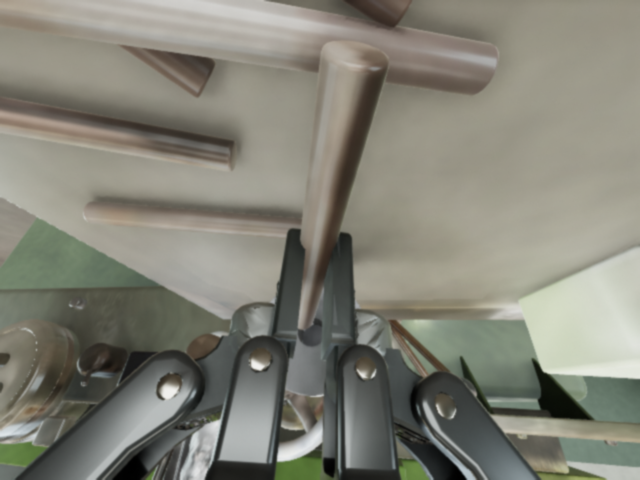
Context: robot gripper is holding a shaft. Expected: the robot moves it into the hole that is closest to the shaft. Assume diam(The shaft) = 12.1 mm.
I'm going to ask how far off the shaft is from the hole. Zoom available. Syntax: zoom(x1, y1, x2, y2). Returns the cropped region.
zoom(240, 270, 340, 370)
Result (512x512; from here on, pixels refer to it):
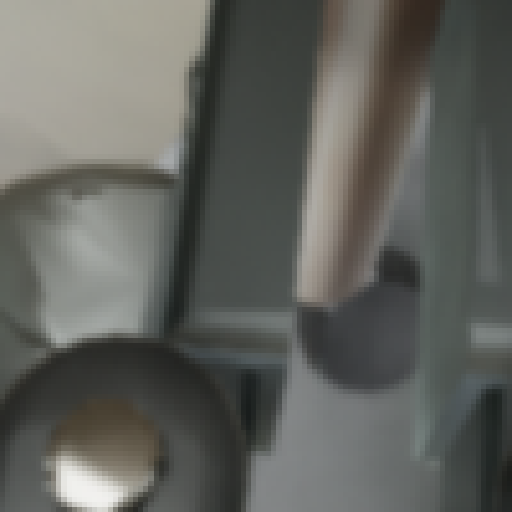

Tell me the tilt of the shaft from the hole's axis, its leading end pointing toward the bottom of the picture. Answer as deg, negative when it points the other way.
+6.1

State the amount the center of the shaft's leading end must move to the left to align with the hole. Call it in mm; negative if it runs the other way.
-3.9

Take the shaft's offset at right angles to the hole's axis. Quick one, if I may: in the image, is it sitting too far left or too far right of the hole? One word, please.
left

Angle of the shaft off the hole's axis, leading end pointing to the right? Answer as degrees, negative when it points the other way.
-12.2

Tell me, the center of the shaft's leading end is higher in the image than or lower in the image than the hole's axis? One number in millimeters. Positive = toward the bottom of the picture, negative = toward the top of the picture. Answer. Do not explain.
-4.3

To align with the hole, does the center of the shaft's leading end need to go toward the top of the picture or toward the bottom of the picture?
Down
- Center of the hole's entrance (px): (366, 315)
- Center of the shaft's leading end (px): (319, 251)
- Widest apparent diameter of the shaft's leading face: 116 px
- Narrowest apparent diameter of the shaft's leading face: 111 px
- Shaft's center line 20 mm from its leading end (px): (335, 173)
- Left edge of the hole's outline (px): (294, 317)
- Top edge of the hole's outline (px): (368, 242)
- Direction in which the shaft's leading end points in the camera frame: [-0.13, 0.60, 0.79]

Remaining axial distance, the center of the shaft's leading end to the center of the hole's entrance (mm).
Can't tell exactly when looking along the axis: probably 5 to 22 mm. A look from the side would help.
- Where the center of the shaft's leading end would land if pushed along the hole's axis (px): (332, 276)
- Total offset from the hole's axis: 5.8 mm
